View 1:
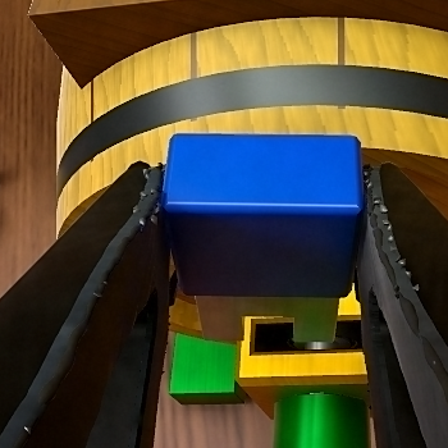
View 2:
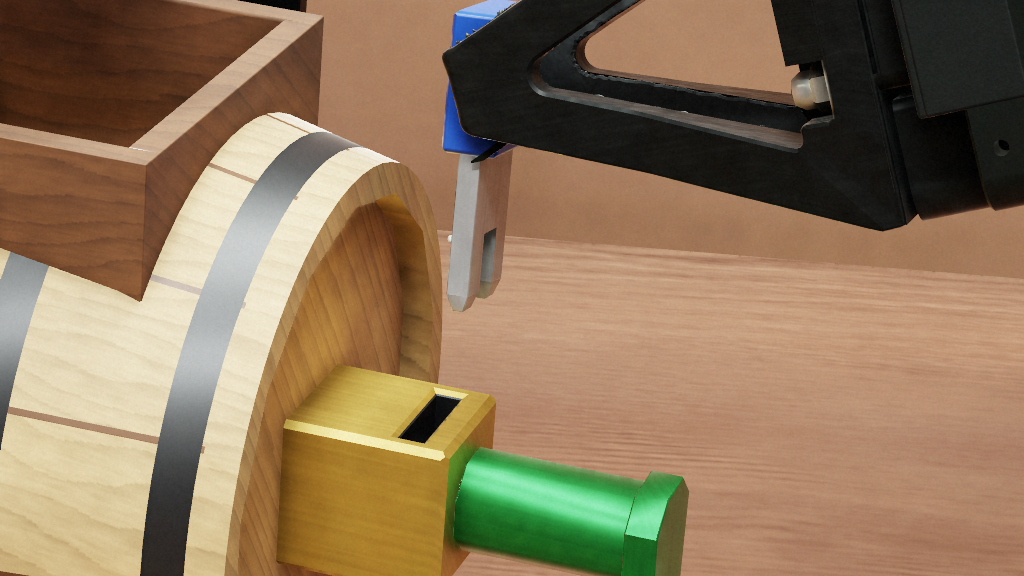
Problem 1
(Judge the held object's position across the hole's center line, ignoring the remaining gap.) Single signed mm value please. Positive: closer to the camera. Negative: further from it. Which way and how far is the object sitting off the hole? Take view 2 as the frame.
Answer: 4.0

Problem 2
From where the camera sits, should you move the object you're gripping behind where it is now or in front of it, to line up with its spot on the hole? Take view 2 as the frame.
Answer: Behind

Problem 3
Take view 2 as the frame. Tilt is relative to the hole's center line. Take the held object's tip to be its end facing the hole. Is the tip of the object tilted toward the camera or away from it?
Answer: toward

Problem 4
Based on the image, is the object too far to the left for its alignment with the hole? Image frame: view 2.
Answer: No

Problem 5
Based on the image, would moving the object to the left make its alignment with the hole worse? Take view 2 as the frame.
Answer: No
